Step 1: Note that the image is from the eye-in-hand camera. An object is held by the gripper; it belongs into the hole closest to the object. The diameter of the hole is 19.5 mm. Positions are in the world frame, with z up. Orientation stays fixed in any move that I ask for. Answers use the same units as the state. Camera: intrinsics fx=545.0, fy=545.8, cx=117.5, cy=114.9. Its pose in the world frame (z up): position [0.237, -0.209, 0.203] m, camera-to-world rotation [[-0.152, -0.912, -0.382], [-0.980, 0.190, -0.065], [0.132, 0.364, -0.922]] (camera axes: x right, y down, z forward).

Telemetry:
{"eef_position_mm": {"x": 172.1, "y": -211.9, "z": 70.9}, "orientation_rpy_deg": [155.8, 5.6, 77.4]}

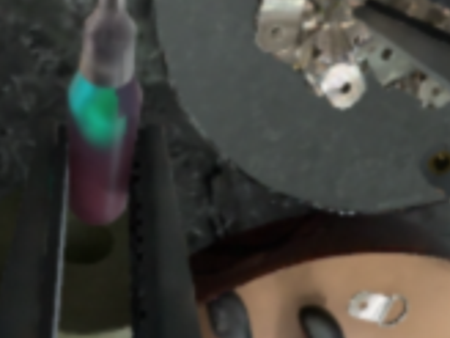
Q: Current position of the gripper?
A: {"x": 172.1, "y": -211.9, "z": 70.9}

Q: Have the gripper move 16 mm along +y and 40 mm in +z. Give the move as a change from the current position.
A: {"x": 0.0, "y": 16.0, "z": 40.0}

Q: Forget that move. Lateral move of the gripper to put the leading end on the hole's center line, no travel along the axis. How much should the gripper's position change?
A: {"x": 1.1, "y": 2.8, "z": -2.4}

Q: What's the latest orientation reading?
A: [155.8, 5.6, 77.4]
